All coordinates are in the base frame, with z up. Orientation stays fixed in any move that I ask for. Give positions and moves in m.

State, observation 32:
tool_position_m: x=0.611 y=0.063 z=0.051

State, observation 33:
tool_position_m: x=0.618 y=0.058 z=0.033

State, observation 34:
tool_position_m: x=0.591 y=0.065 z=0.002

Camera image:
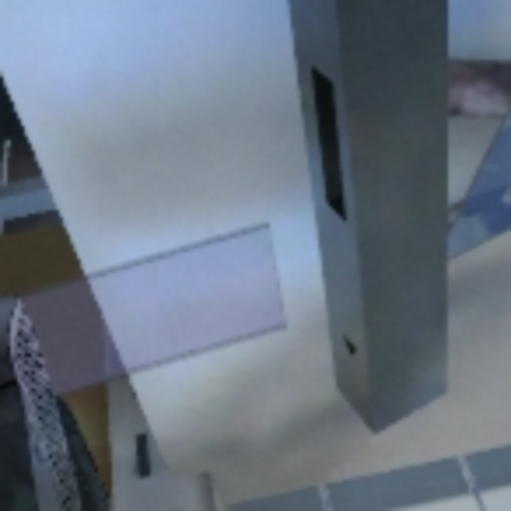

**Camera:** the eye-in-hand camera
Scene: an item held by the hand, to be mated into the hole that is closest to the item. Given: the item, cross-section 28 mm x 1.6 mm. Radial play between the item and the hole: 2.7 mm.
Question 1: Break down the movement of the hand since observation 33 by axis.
x=-0.027 y=0.007 z=-0.031
